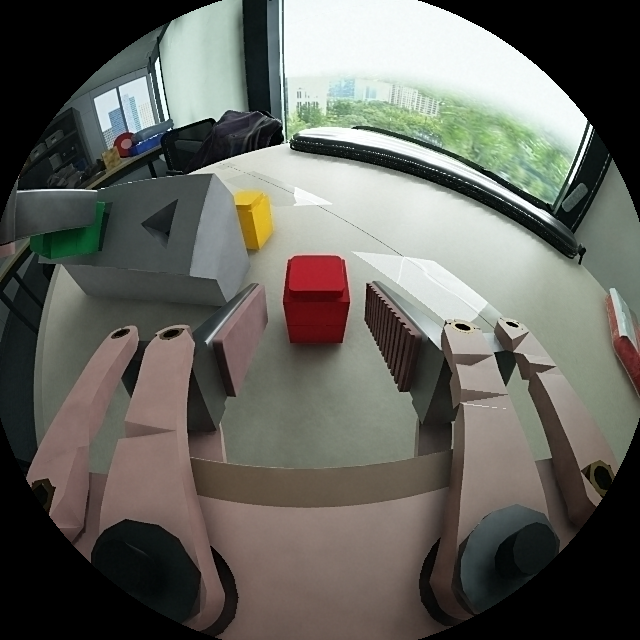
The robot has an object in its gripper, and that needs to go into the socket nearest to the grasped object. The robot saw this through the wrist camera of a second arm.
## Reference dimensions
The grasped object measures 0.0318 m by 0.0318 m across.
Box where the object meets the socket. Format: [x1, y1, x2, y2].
[40, 160, 140, 260]
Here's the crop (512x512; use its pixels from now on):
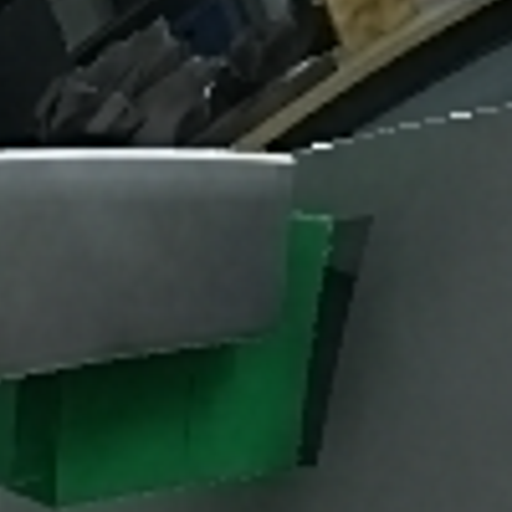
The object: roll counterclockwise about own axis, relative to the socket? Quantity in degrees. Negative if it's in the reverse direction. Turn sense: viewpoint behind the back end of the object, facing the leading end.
-7
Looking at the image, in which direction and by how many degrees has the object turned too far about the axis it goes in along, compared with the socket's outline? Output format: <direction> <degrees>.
clockwise 7
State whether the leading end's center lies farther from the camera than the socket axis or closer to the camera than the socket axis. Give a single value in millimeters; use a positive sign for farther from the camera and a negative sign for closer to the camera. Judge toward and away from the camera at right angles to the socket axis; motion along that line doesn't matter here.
+0.3
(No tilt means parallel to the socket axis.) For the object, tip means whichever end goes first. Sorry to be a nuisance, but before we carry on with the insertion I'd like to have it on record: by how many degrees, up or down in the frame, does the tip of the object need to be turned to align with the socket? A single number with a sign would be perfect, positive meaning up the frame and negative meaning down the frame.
-11°
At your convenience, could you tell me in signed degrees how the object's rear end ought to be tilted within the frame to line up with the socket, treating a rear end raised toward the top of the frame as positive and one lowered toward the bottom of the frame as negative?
+11°
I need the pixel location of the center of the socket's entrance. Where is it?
[277, 344]
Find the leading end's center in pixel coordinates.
[251, 335]
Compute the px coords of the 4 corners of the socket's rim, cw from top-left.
[249, 238], [374, 214], [317, 467], [199, 467]
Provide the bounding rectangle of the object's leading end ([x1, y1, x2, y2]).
[186, 213, 335, 471]
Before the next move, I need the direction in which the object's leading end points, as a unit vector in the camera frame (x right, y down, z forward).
[0.00, -0.30, 0.95]
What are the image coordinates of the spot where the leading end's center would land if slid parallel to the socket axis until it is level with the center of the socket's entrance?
[277, 342]
